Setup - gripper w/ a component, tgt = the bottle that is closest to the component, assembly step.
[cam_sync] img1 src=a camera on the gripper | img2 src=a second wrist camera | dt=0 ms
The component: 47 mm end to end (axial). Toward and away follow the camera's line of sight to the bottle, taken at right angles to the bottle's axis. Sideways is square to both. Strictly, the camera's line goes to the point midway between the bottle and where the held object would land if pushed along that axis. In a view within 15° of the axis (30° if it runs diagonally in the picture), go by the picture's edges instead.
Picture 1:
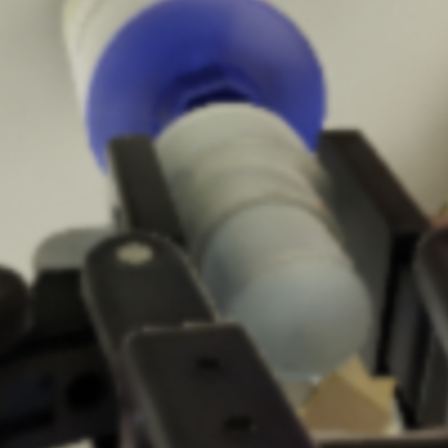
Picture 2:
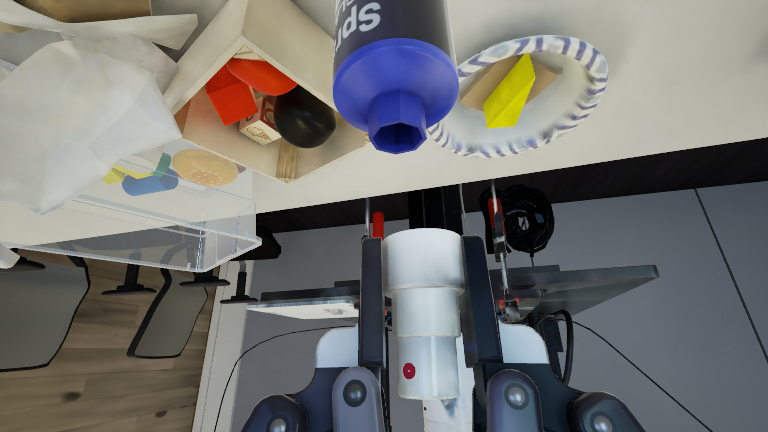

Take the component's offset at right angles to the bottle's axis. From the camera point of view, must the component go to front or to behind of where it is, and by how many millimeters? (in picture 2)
To front, 4 mm

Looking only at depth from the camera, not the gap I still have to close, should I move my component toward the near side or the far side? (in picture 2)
Toward the near side.

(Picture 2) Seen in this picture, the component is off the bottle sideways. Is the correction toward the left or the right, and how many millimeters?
Toward the left, 6 mm

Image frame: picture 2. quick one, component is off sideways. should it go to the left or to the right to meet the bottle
to the left
